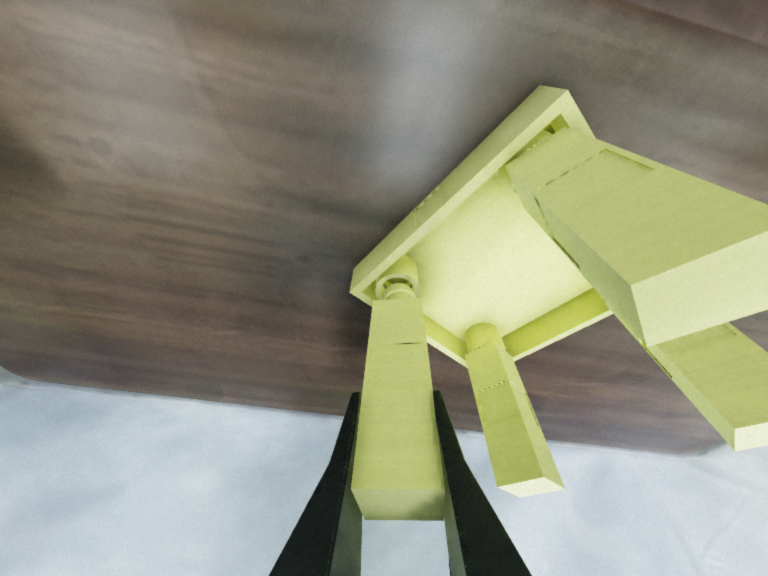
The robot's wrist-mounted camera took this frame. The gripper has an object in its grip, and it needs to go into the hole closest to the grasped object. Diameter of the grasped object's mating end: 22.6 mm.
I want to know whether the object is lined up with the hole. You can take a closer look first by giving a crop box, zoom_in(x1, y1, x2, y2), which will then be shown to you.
zoom_in(300, 260, 450, 410)
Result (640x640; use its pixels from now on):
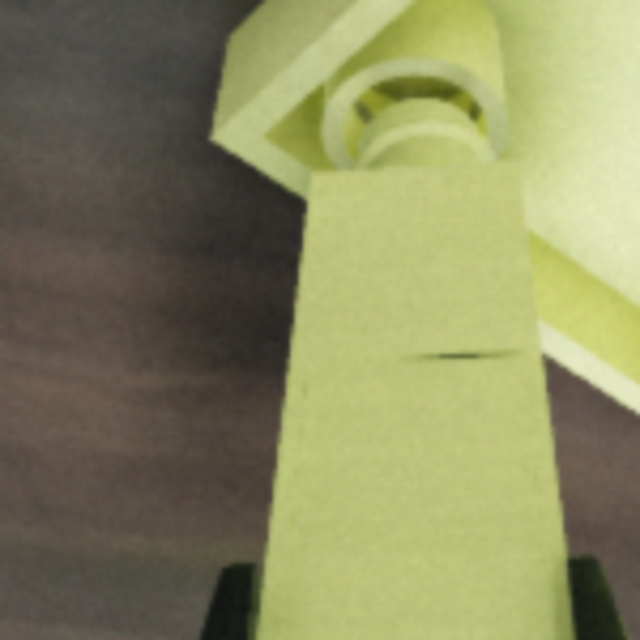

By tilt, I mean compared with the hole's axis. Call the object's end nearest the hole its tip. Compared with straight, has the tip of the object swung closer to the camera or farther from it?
farther

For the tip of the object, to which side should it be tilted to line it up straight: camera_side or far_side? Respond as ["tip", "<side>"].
["tip", "camera_side"]

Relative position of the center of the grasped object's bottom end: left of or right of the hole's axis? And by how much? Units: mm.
right, 1 mm

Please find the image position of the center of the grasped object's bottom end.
(420, 146)

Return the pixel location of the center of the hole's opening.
(414, 132)

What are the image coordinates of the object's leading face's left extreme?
(359, 147)

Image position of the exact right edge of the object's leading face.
(482, 145)

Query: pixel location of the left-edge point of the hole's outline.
(341, 134)

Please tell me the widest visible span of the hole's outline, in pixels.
145 px

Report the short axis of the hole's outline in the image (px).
110 px

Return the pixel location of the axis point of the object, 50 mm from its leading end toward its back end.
(422, 367)

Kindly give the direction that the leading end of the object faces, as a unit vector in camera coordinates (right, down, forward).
[0.04, -0.57, 0.82]

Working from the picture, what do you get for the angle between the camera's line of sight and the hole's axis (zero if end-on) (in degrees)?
40°

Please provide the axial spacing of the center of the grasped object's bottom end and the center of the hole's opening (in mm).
4 mm

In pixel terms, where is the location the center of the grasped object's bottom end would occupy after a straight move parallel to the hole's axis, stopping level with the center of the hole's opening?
(420, 131)

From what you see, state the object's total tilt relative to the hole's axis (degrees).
5°
